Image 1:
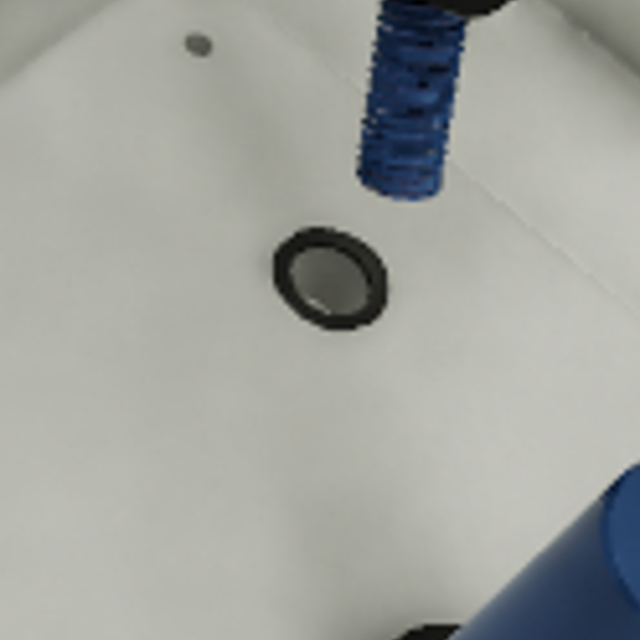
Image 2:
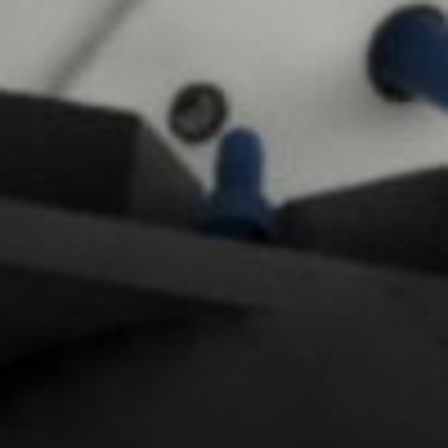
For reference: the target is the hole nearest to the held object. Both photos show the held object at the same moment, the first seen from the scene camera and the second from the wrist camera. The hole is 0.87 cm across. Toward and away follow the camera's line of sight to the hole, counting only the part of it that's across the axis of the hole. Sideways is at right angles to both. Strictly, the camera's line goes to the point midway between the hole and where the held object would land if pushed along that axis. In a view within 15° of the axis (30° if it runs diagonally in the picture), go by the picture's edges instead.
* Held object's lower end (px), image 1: (398, 182)
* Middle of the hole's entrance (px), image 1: (332, 278)
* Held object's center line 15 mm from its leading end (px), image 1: (420, 35)
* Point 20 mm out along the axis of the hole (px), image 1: (405, 162)
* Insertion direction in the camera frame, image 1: [-0.44, 0.43, 0.79]
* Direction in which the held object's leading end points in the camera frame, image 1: [-0.18, 0.79, 0.59]
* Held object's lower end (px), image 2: (240, 147)
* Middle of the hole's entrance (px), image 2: (198, 113)
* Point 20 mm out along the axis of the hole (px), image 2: (242, 153)
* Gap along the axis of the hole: 18 mm
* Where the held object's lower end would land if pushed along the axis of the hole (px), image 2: (201, 112)
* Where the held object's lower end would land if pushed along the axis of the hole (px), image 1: (333, 283)
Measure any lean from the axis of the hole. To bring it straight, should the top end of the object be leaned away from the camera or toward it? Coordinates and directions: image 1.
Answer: Lean it 19 degrees toward the camera.
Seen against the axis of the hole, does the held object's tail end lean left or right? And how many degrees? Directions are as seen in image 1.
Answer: Left, 22°
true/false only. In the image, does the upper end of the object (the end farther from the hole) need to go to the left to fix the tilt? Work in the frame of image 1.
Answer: false
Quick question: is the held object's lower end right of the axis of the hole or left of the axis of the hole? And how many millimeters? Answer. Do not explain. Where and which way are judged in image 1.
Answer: 0 mm
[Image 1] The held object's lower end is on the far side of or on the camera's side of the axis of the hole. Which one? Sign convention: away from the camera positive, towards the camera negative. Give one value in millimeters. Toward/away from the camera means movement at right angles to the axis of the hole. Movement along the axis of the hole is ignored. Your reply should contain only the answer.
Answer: 0
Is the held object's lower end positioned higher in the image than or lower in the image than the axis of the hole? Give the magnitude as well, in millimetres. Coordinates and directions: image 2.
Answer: Higher, 1 mm
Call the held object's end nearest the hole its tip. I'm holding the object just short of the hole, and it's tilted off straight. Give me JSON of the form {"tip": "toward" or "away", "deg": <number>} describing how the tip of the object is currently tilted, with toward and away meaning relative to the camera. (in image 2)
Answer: {"tip": "away", "deg": 14}
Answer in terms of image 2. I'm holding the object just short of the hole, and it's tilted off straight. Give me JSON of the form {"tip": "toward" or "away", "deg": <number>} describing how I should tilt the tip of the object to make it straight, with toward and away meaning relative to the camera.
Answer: {"tip": "toward", "deg": 14}
